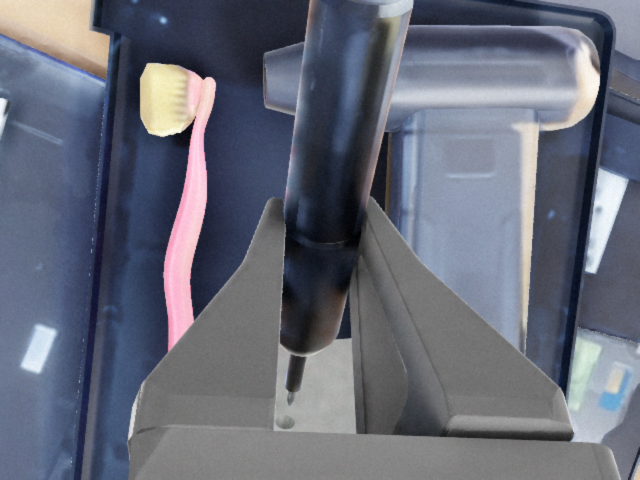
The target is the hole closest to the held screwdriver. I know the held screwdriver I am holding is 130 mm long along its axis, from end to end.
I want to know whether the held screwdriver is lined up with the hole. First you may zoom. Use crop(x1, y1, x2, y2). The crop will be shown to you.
crop(200, 300, 340, 440)
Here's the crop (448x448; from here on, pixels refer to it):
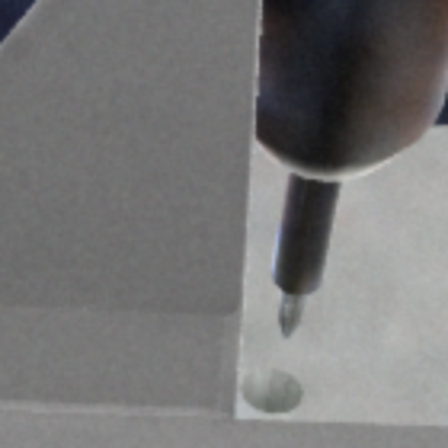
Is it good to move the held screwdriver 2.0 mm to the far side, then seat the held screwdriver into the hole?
No. That move goes the wrong way. Swing the held screwdriver's tail end 14° to the far side, pivoting on its leading end. Shift the held screwdriver 2.0 mm to the near side. Then guide it straight in.
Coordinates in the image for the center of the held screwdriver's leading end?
(287, 335)
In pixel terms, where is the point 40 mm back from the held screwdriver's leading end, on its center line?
(336, 58)
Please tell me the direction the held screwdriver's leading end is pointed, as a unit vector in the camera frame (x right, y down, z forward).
[-0.13, 0.72, 0.68]
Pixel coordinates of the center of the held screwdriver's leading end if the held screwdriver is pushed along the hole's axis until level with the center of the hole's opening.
(279, 377)
